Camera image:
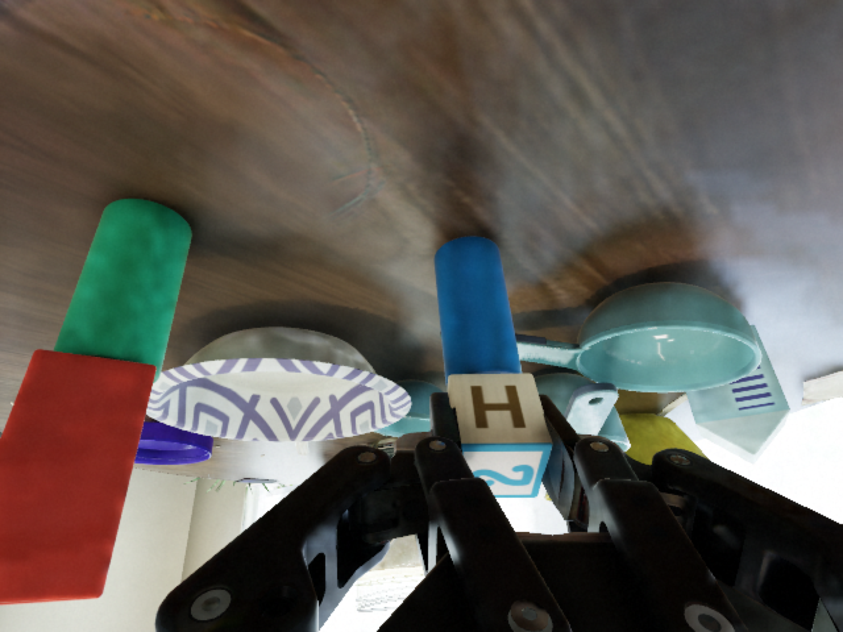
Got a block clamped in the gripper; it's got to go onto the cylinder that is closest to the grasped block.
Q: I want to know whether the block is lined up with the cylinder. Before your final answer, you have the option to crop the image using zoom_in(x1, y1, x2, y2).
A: zoom_in(410, 350, 590, 530)
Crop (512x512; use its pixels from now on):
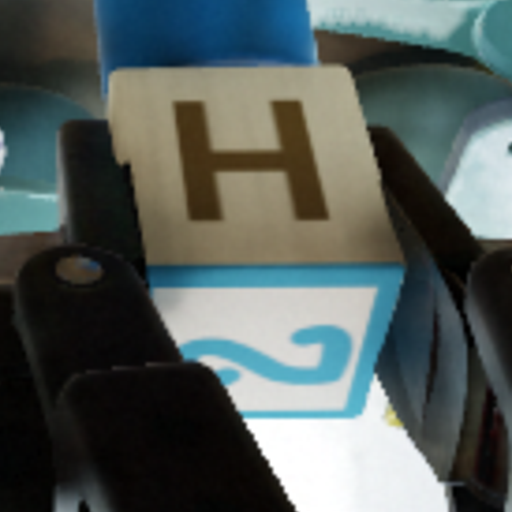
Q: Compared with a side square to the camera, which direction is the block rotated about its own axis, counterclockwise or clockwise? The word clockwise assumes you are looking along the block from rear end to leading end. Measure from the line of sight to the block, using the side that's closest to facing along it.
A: Clockwise
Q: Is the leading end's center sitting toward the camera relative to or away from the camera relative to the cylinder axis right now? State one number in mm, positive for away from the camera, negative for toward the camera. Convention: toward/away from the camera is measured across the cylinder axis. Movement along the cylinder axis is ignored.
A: -0.1
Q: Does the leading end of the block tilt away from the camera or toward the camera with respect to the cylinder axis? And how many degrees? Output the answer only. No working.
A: Away, 23 degrees
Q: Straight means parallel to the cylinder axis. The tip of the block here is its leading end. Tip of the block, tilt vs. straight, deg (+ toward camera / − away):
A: -23°
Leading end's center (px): (218, 142)
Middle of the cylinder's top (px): (212, 97)
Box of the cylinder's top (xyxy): [104, 56, 322, 132]
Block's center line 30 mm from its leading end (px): (252, 344)
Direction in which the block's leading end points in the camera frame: [-0.02, -0.62, 0.79]
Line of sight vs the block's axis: 49 degrees
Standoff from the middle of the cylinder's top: 6.2 mm
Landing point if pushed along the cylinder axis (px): (211, 97)
